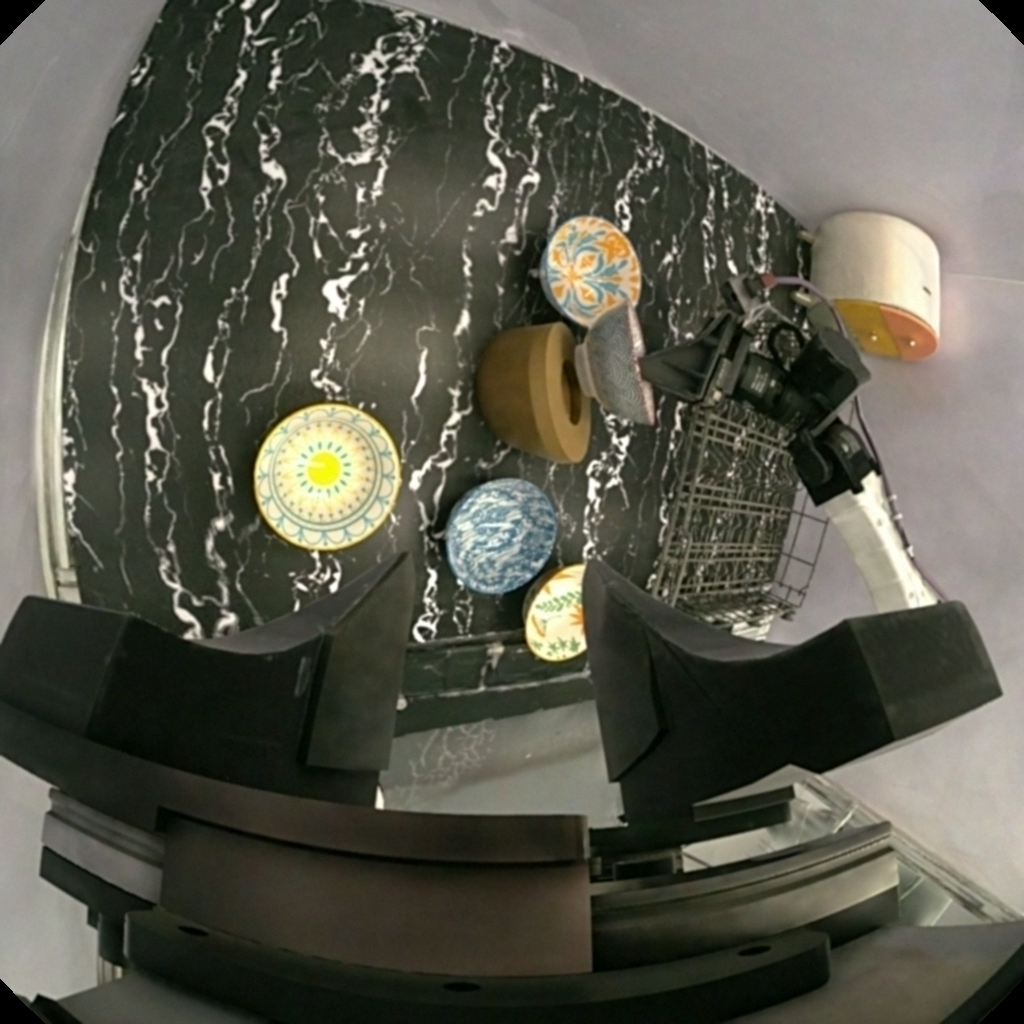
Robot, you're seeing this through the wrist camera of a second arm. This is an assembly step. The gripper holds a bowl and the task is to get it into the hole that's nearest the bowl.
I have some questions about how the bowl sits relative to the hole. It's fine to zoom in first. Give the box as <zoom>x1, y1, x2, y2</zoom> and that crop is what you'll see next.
<zoom>520, 270, 690, 440</zoom>
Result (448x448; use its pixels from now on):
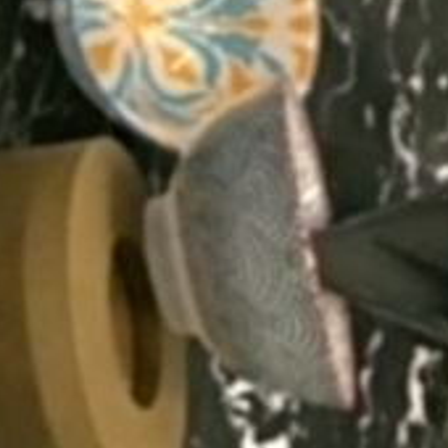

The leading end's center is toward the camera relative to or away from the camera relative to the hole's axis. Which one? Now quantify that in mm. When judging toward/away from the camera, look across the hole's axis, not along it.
Hard to tell from this view: somewhere between 0.0 mm and 14.0 mm away. A closer look or another angle would help.

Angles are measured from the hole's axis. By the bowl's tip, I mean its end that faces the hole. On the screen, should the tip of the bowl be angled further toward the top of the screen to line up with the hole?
Yes

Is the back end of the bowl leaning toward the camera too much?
No

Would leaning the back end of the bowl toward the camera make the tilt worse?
No

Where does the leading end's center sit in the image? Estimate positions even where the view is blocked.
(163, 267)

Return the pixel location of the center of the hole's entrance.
(136, 321)

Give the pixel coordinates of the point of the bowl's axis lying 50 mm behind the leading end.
(301, 242)

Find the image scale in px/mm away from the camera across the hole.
0.8

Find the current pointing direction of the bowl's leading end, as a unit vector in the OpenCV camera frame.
[-0.92, 0.10, 0.38]

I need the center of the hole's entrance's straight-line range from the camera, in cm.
44.7 cm

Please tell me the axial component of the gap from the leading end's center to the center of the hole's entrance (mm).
9.9 mm

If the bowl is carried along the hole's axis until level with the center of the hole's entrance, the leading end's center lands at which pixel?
(137, 270)

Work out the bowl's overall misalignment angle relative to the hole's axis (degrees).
4°
